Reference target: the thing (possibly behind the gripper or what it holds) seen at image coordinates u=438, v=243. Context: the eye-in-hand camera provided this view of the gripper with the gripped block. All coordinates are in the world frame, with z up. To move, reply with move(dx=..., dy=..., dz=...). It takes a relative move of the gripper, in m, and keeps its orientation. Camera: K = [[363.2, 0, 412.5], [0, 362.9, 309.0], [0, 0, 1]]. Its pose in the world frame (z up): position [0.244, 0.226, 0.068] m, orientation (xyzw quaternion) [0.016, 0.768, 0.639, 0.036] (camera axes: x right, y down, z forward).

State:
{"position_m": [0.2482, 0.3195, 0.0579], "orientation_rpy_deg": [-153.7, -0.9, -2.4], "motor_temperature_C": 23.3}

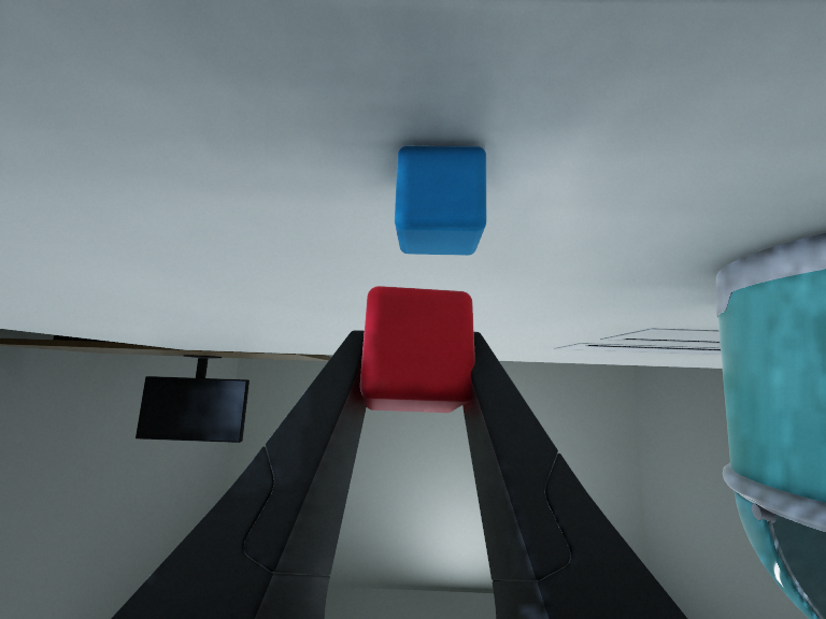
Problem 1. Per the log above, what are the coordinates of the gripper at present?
[0.2482, 0.3195, 0.0579]
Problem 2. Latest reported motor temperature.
23.3 C
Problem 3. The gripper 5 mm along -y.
move(dx=0.0000, dy=-0.0050, dz=0.0000)
